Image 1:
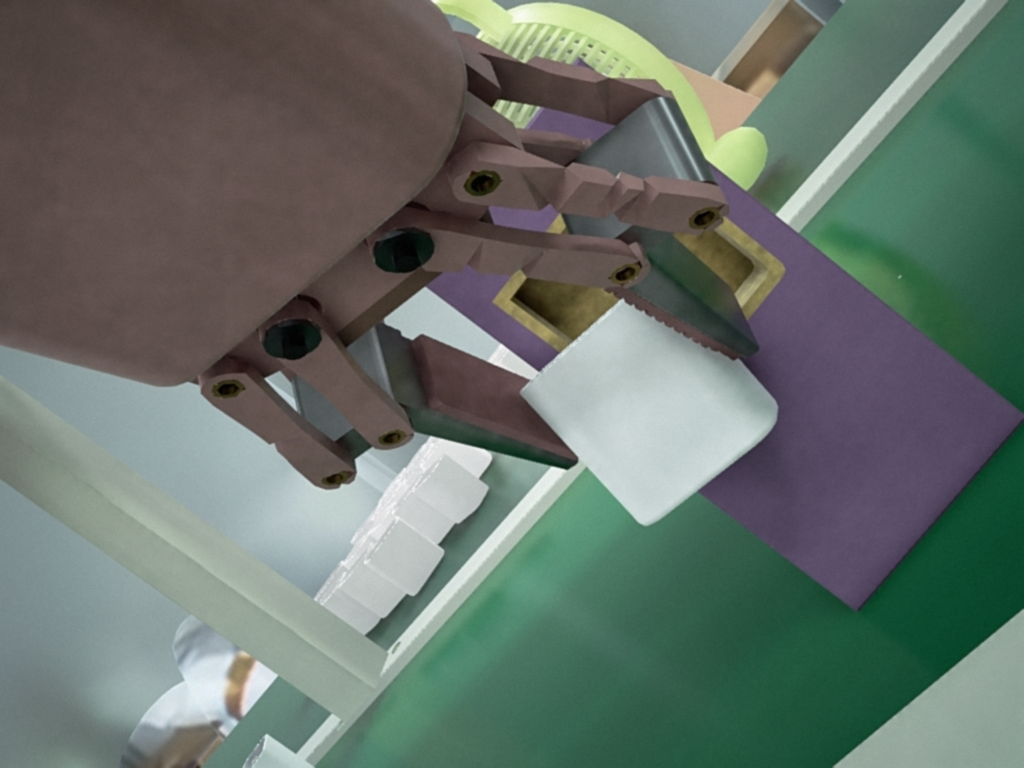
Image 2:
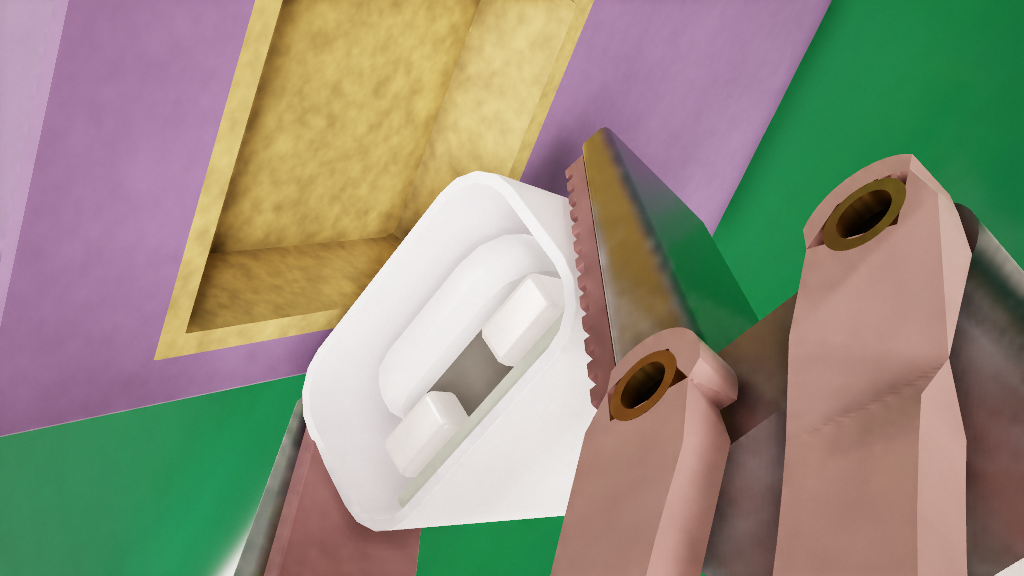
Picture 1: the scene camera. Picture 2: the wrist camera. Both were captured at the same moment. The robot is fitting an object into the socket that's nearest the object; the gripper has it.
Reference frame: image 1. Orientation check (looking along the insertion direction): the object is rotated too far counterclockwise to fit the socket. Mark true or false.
False
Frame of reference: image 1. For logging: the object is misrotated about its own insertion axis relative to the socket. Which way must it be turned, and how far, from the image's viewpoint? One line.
counterclockwise 9 degrees
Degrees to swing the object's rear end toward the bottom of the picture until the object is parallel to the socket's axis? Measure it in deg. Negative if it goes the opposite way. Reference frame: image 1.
-4
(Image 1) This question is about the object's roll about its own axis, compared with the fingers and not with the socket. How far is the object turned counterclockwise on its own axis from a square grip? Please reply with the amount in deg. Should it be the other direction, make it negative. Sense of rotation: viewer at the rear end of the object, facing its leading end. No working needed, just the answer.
6
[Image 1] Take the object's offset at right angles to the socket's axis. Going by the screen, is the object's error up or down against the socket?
The error is down on the screen.
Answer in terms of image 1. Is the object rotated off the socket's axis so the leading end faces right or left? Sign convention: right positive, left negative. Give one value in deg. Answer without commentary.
15
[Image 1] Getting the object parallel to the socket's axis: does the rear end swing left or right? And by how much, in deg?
right, 15 deg
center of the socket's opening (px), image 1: (641, 284)
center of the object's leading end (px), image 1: (657, 384)
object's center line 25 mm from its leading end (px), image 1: (643, 410)
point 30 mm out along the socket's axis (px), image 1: (657, 297)
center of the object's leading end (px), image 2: (491, 295)
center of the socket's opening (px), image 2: (397, 152)
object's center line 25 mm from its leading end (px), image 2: (583, 430)
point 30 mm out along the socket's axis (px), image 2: (567, 273)
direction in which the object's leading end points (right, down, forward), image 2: [-0.49, -0.70, 0.52]
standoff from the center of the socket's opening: 10.2 mm
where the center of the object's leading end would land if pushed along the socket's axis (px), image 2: (444, 258)
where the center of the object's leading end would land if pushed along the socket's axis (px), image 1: (652, 377)
